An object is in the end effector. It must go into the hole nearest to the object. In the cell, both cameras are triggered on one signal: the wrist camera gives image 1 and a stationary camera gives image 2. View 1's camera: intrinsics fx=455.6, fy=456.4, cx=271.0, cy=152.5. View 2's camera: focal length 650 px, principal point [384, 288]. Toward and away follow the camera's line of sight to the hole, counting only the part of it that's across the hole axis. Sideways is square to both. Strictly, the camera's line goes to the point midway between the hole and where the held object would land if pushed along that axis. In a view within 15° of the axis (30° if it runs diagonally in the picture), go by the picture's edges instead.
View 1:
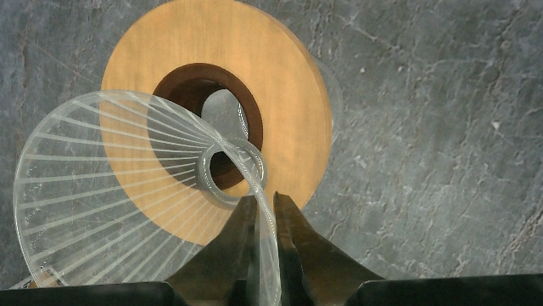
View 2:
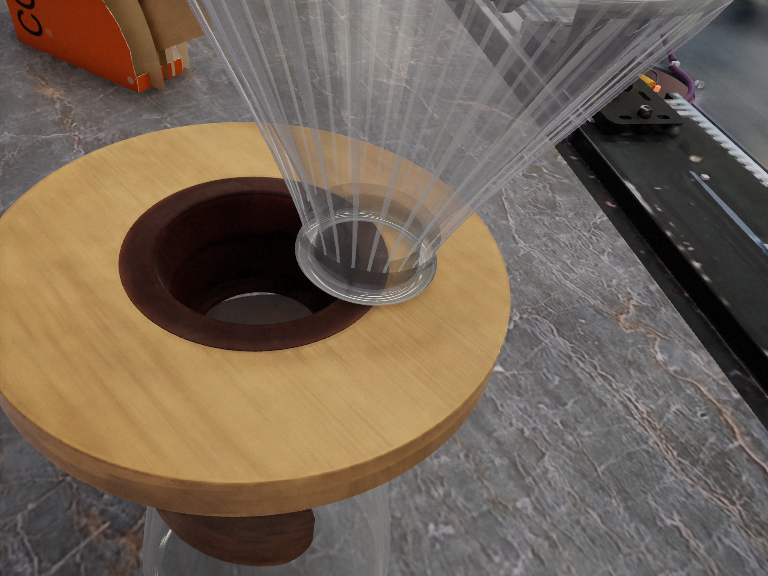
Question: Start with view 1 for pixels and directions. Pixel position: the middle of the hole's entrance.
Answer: [202, 129]
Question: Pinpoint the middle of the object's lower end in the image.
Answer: [234, 170]
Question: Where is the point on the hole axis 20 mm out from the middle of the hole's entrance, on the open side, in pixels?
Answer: [180, 137]
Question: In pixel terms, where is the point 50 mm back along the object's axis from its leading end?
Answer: [181, 210]
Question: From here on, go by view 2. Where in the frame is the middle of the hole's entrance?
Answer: [258, 250]
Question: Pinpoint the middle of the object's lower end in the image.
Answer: [366, 256]
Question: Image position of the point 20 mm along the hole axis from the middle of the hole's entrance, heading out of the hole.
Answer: [258, 179]
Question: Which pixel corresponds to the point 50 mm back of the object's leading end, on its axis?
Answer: [405, 54]
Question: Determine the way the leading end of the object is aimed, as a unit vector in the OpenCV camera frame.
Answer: [-0.16, 0.71, 0.68]
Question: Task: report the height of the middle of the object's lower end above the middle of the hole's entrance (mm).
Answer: 1.3 mm
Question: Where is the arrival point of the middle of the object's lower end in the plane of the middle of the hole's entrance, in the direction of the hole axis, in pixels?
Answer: [365, 260]
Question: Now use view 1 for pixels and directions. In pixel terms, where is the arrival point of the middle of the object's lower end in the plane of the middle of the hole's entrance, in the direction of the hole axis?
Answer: [235, 170]
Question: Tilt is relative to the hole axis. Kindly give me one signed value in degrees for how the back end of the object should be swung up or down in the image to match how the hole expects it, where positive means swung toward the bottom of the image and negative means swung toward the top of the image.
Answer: -2.4°
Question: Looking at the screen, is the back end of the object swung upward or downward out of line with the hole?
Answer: downward
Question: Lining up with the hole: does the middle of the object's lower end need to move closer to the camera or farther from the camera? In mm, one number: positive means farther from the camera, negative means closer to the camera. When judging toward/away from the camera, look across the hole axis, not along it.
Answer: 6.7
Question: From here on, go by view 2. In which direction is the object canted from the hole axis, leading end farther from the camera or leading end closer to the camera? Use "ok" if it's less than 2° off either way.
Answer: ok
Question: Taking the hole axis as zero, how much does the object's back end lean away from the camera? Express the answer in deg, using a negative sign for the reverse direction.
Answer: -0.9
